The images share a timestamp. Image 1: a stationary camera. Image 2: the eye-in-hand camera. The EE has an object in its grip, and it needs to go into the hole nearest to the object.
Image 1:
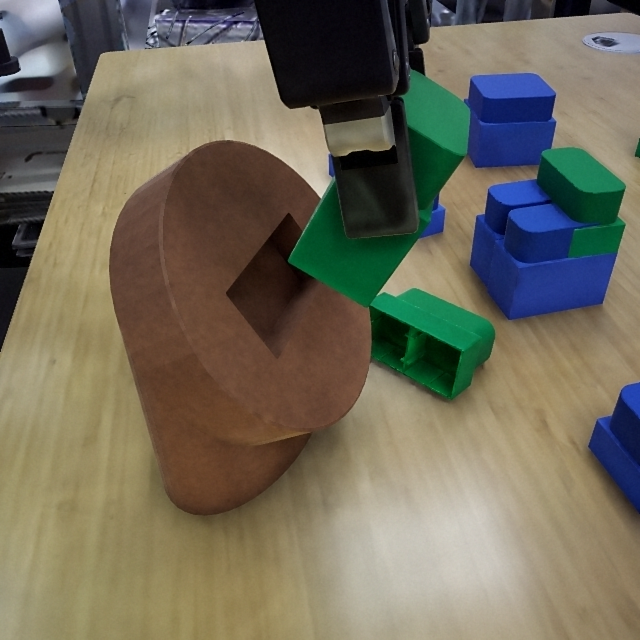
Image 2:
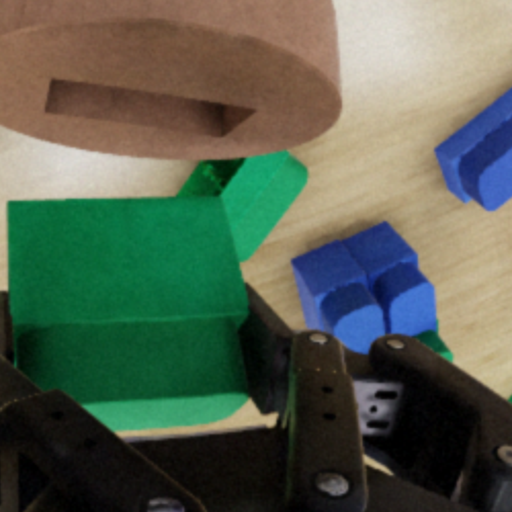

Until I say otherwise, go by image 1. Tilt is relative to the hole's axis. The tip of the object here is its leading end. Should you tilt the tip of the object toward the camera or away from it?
toward

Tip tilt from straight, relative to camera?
2° away from the camera.

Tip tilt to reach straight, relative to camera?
2° toward the camera.

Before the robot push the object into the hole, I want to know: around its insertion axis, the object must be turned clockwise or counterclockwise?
Clockwise

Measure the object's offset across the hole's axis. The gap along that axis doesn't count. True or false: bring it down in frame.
True

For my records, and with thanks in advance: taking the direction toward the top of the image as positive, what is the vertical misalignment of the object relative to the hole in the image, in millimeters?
+3.5 mm

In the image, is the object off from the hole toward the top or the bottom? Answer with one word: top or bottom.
top

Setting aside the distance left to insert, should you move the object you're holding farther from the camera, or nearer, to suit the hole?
Farther

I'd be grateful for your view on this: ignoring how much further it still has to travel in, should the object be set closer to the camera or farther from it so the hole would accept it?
farther

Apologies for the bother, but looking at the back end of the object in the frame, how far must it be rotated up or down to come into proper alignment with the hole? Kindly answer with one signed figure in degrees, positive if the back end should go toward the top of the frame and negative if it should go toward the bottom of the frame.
-28°

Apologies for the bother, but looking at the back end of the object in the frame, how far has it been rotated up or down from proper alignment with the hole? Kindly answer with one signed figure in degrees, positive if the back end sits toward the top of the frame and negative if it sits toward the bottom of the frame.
+28°
